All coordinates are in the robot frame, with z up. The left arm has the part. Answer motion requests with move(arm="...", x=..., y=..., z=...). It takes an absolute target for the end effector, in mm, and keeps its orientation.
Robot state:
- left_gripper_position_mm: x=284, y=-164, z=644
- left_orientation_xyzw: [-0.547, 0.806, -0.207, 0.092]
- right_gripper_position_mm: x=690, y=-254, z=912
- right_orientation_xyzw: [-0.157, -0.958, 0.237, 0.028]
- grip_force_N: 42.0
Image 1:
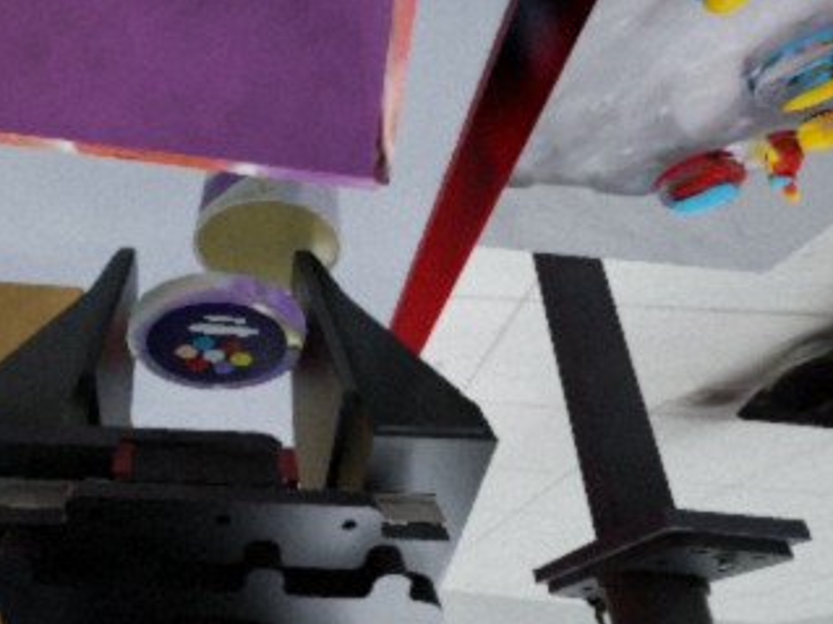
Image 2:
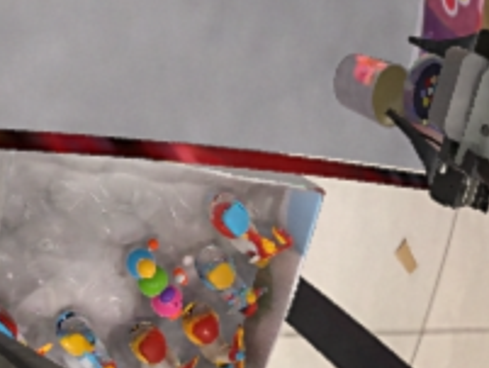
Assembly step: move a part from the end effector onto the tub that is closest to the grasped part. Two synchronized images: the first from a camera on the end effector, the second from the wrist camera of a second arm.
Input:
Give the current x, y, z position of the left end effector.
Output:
x=284, y=-164, z=644

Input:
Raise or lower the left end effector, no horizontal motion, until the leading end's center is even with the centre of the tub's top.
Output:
move(arm="left", x=284, y=-164, z=615)
